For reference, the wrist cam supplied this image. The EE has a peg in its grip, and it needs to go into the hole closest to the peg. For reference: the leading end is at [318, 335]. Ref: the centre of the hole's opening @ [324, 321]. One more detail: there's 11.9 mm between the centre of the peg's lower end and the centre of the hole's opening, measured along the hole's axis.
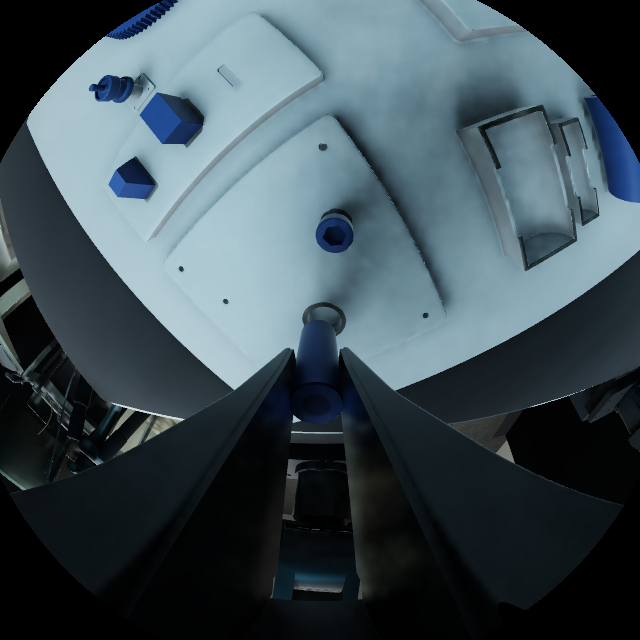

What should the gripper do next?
Swing the peg's tail end 3° left and 16° away from the camera, pivoting on its leading end. Move the peg 1.9 mm right. Then push it straight in.
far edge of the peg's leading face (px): [316, 350]
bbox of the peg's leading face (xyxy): [301, 319, 335, 351]
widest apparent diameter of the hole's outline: 34 px
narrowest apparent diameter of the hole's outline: 27 px
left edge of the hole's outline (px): [307, 318]
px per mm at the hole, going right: 2.0
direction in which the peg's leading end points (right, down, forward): [0.00, -0.34, 0.94]
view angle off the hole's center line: 36°
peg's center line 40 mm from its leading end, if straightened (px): [306, 408]
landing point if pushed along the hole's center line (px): [320, 320]
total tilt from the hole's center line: 16°
